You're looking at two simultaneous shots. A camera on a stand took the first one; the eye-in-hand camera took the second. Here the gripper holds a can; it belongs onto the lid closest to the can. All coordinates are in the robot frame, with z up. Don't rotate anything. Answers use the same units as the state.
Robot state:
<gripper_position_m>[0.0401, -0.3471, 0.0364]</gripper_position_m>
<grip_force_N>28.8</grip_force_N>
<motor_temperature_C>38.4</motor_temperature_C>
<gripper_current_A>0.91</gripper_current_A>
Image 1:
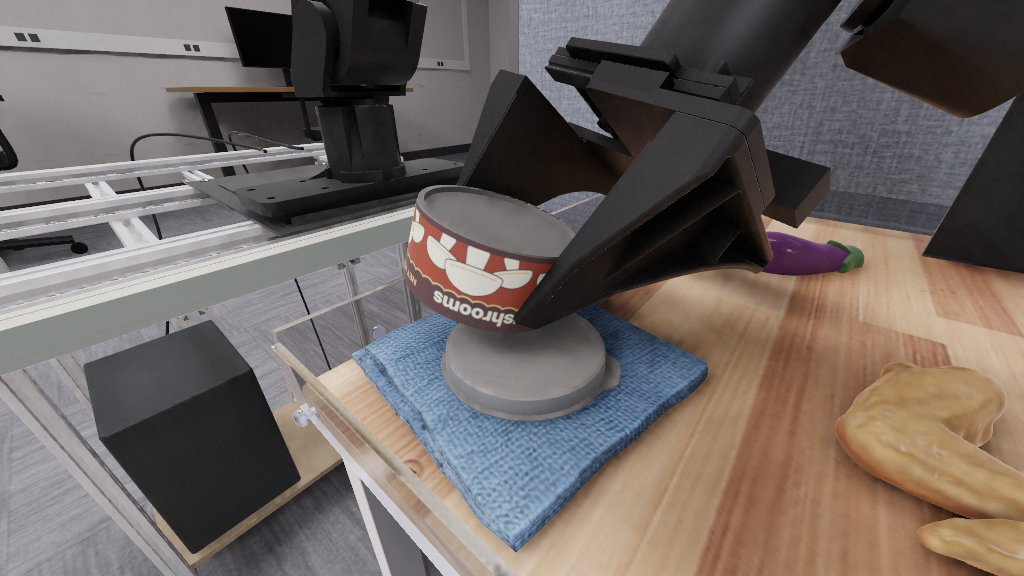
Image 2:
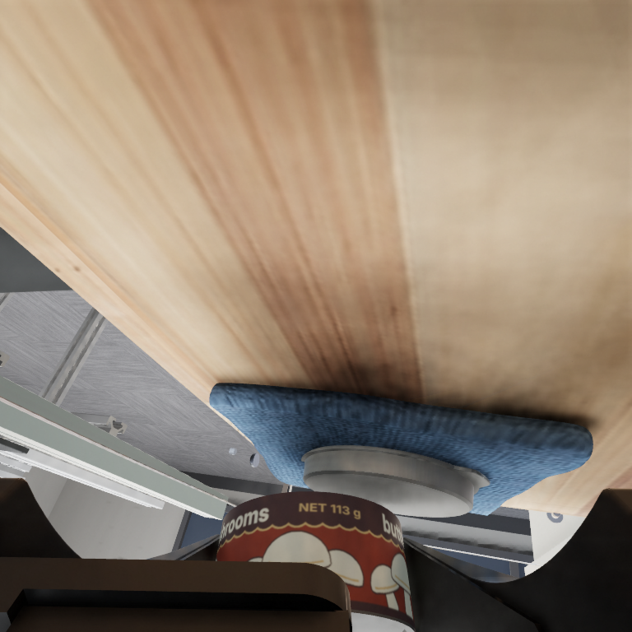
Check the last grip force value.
28.8 N

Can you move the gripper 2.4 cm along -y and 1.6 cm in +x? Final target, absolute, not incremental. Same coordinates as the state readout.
[0.0561, -0.3711, 0.0364]
